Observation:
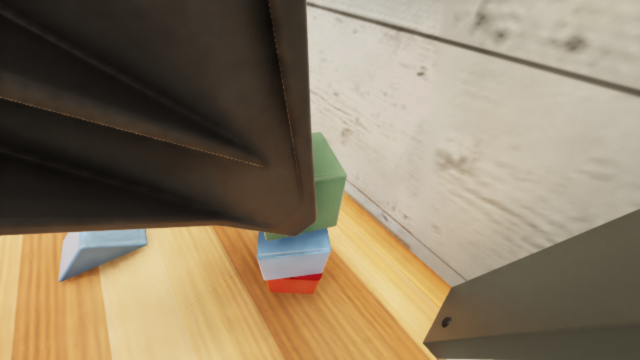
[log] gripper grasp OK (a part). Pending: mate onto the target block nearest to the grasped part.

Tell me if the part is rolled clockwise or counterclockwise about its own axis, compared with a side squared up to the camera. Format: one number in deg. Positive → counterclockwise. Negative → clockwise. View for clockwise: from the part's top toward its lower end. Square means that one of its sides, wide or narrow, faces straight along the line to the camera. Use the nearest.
9
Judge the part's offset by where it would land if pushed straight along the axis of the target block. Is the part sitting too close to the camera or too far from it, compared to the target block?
Too far
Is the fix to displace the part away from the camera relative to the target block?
No
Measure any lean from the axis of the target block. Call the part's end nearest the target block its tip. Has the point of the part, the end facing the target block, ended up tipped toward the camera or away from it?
Toward the camera
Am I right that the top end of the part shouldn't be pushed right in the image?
No
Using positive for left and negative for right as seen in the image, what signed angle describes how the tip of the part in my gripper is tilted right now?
-4°
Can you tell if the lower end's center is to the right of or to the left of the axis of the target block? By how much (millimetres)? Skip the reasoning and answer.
Right, 1.1 mm
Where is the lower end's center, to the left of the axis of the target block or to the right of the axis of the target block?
Right
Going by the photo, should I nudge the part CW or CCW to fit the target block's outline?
Nudge it 7° CW.
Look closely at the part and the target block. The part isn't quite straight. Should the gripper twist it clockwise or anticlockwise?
clockwise
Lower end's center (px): x=296, y=207
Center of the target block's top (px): x=293, y=221
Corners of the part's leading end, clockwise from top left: x=261, y=189, x=318, y=180, x=337, y=227, x=266, y=243
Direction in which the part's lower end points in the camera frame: [-0.06, 0.74, 0.67]
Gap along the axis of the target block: 1.9 mm
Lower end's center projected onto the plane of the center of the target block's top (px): x=296, y=209
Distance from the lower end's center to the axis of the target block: 6.4 mm
